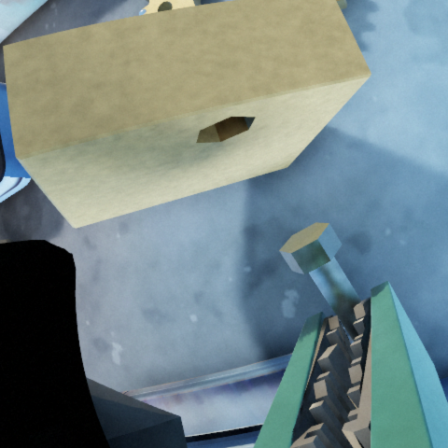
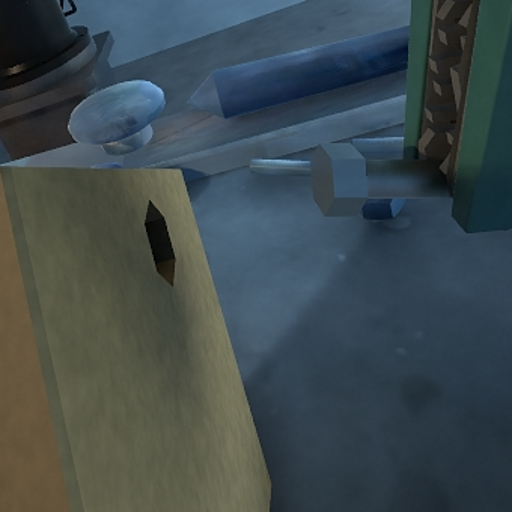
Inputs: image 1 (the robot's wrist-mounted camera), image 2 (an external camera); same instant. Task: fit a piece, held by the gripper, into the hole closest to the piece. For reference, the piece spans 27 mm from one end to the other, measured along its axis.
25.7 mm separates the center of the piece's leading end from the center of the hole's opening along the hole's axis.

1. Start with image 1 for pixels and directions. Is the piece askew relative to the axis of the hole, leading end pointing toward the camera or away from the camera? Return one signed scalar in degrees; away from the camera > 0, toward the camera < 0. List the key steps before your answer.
If it were straight, the piece would be seen about 87° from end-on
It's seen about 107° from end-on
Its back end leans 107 - 87 = 20° away from the camera, so its leading end points toward the camera
Answer: -20

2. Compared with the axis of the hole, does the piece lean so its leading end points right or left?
left
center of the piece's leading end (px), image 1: (304, 237)
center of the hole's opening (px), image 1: (225, 130)
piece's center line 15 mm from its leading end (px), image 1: (341, 296)
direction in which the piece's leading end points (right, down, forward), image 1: [-0.50, -0.85, -0.15]
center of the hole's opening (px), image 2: (161, 242)
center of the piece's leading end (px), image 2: (321, 179)
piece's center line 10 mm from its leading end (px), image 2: (385, 178)
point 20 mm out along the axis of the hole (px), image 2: (290, 207)
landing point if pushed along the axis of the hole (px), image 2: (167, 222)
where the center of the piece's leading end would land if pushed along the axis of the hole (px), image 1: (258, 117)
